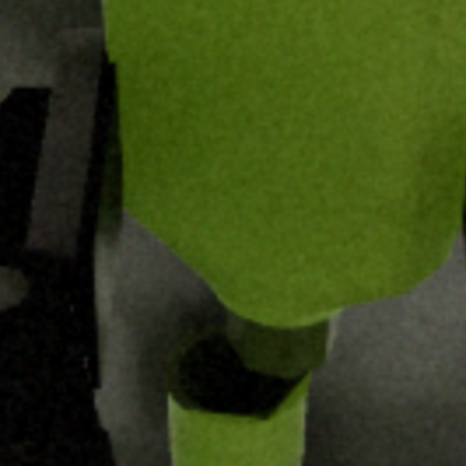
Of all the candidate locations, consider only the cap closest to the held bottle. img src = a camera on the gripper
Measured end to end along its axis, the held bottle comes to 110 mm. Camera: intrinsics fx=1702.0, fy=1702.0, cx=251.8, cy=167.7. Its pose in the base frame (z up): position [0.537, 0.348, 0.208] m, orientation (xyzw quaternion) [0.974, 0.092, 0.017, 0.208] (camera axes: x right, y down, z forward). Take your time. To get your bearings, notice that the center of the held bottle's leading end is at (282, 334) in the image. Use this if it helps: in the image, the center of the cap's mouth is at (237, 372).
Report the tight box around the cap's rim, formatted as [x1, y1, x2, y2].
[176, 331, 297, 414]
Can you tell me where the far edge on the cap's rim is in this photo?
(238, 331)
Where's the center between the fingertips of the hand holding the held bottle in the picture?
(292, 74)
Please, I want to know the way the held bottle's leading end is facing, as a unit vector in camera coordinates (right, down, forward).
[-0.01, 0.68, 0.73]
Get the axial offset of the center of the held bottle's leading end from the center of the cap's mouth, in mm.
4
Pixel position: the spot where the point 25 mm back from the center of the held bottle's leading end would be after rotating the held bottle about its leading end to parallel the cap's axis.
(284, 183)
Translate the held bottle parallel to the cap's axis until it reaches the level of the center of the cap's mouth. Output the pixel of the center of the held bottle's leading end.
(281, 358)
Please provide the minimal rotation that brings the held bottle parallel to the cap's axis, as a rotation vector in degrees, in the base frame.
[-11, -2, 1]
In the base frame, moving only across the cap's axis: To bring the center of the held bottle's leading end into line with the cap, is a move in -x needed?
yes
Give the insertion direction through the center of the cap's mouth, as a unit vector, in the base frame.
[0.18, -0.96, -0.21]
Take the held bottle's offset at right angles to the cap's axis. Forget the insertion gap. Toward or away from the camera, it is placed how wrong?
Too far away from the camera
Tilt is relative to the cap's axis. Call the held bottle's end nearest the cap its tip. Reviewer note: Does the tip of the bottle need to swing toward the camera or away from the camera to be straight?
The tip needs to swing 11° toward the camera.
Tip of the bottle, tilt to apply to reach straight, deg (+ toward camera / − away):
11°
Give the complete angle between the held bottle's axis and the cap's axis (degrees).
11
